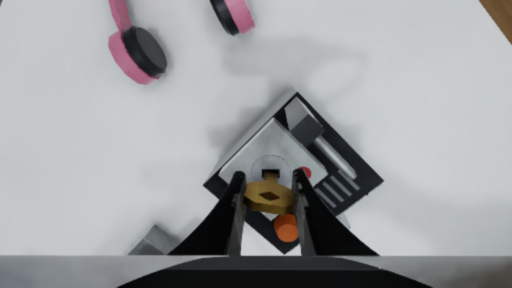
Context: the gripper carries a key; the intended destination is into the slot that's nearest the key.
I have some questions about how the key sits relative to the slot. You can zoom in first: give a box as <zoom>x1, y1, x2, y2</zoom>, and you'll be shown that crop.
<zoom>220, 130, 320, 230</zoom>
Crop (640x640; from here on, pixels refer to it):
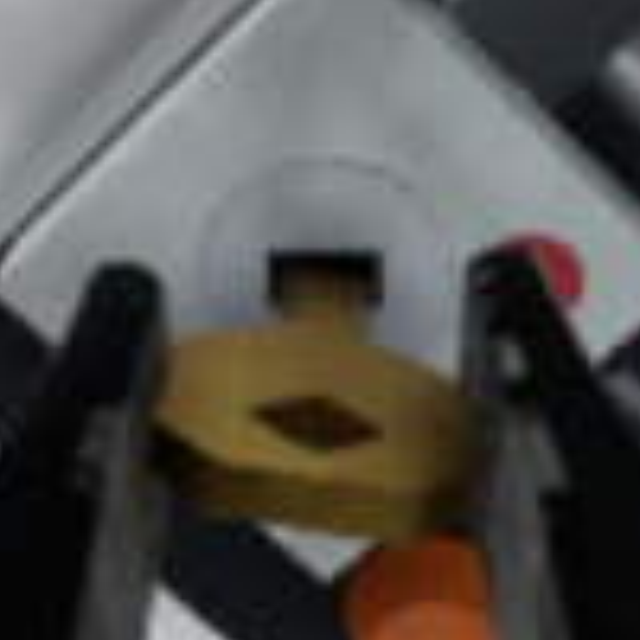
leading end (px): x=324, y=281
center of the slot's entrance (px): x=324, y=279
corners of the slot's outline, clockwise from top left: x=272, y=256, x=375, y=256, x=376, y=303, x=273, y=303
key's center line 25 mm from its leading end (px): x=318, y=364
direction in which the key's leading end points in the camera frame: [0.09, -0.21, 0.97]
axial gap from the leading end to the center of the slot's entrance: 0.4 mm
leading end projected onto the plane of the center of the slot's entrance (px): x=324, y=279
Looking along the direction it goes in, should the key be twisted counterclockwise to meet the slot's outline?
Yes.
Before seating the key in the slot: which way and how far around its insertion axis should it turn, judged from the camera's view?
counterclockwise 10°
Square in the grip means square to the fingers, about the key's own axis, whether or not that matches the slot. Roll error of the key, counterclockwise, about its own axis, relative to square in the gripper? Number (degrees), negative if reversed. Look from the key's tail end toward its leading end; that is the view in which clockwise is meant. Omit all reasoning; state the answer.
-10
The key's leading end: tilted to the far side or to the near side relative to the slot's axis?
far side
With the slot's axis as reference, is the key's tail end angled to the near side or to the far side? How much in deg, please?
6° to the near side
